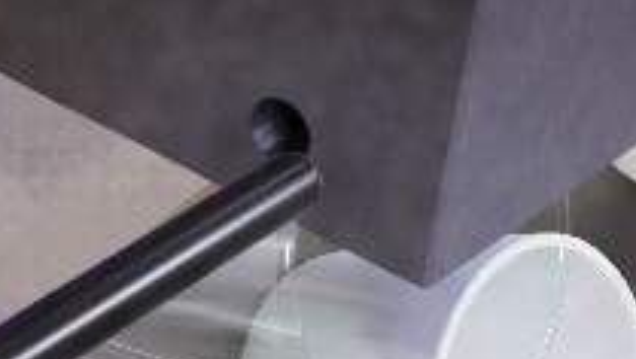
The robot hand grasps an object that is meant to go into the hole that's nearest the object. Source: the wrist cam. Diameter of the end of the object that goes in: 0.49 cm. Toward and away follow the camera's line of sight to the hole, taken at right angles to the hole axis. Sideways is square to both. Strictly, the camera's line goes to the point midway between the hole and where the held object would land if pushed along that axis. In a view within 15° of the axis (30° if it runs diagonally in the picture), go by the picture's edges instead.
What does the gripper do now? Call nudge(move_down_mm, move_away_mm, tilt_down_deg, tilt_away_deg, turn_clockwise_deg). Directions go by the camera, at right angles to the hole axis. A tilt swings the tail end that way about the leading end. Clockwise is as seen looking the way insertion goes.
nudge(-3.8, 8.1, -1, -8, 0)

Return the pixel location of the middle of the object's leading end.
[305, 174]

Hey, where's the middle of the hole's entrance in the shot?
[279, 131]

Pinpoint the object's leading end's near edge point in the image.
[322, 164]

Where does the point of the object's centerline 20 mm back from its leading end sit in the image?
[97, 305]

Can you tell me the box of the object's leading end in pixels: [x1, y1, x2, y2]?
[281, 146, 329, 202]

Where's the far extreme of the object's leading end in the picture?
[288, 184]

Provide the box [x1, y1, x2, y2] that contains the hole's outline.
[249, 97, 310, 164]

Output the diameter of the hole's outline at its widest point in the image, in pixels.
73 px

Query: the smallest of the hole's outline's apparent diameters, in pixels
52 px

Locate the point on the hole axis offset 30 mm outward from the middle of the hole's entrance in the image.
[7, 292]

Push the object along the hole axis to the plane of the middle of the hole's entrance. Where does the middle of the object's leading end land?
[375, 131]

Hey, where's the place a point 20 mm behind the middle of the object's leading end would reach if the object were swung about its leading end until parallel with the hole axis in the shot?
[115, 291]

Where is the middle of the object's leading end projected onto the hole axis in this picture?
[211, 171]

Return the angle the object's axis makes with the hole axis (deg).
8.1 deg
